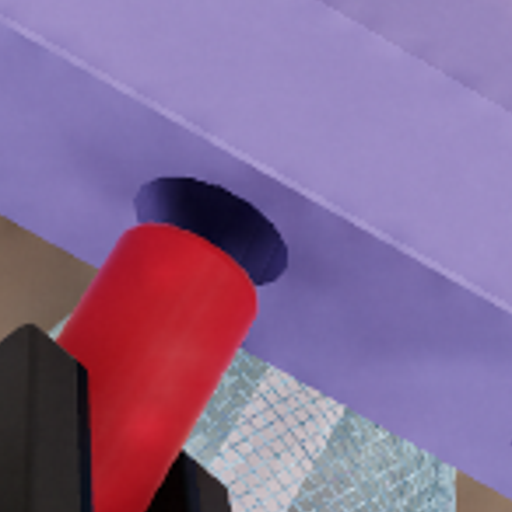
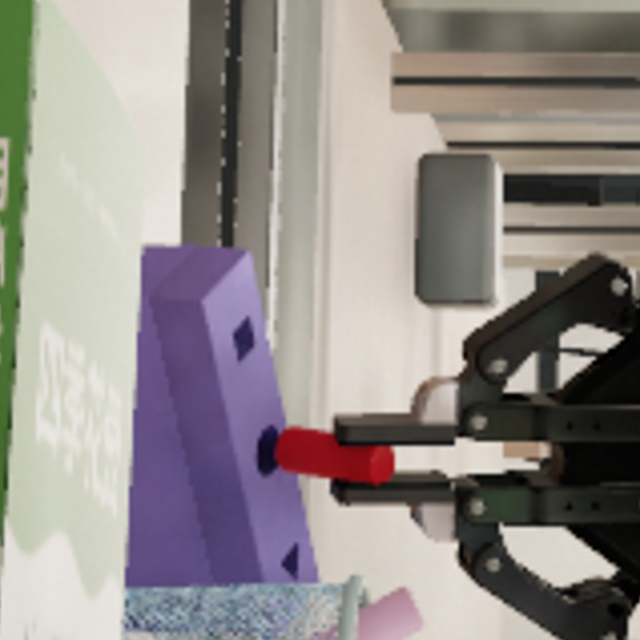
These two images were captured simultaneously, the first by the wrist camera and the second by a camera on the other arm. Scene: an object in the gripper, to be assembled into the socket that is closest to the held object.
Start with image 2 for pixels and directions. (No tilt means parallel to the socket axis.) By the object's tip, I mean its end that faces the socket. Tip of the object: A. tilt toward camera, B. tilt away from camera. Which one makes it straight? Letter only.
A
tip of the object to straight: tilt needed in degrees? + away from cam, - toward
-6°
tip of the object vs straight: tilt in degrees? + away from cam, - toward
+6°
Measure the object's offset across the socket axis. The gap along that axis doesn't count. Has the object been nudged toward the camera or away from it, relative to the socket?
Away from it
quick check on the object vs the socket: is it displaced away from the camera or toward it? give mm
away from the camera, 1.9 mm
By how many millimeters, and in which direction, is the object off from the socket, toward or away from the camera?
1.9 mm away from the camera
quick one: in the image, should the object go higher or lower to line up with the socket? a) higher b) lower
b
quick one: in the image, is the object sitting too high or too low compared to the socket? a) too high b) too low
a
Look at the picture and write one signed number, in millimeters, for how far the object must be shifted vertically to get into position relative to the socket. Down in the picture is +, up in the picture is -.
+1.5 mm
